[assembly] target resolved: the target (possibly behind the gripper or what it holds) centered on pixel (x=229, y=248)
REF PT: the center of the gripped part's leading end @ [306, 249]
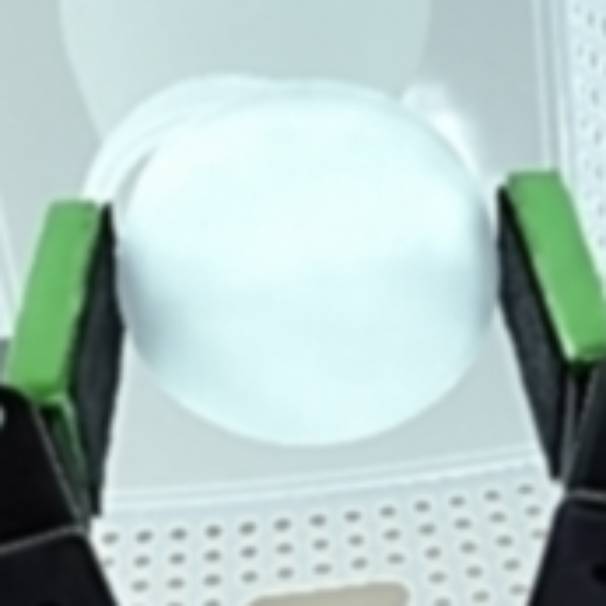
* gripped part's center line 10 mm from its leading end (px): [308, 280]
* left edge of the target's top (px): [73, 246]
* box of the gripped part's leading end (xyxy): [125, 77, 486, 400]
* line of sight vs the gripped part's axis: 25 degrees
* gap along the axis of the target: 1.1 mm
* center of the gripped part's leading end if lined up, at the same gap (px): [229, 252]
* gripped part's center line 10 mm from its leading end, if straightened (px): [309, 280]
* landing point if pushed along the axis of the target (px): [306, 246]

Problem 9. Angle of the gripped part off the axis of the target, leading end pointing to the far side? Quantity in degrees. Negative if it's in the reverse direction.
0
